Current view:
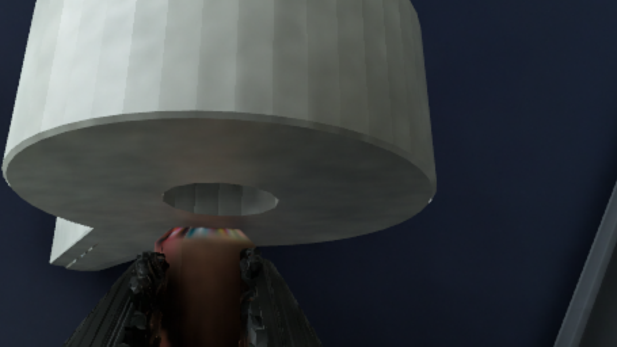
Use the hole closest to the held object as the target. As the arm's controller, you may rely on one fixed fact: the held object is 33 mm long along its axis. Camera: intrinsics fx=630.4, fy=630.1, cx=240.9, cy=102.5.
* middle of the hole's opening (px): (220, 200)
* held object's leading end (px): (206, 229)
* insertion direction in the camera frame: [0.03, -0.90, 0.43]
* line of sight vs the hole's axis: 74 degrees
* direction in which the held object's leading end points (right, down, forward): [0.03, -0.97, 0.25]
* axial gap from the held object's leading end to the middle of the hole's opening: 2.2 mm
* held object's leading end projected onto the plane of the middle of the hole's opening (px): (206, 215)
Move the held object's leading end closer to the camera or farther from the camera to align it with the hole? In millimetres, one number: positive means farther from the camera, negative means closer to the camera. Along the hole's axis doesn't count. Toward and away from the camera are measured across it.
-9.0
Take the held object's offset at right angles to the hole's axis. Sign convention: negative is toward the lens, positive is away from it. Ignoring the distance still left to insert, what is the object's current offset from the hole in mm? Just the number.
9.0
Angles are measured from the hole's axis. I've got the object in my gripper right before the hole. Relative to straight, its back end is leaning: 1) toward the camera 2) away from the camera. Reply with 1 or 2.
2
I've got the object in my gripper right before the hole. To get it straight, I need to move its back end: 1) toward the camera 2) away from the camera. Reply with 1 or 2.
1
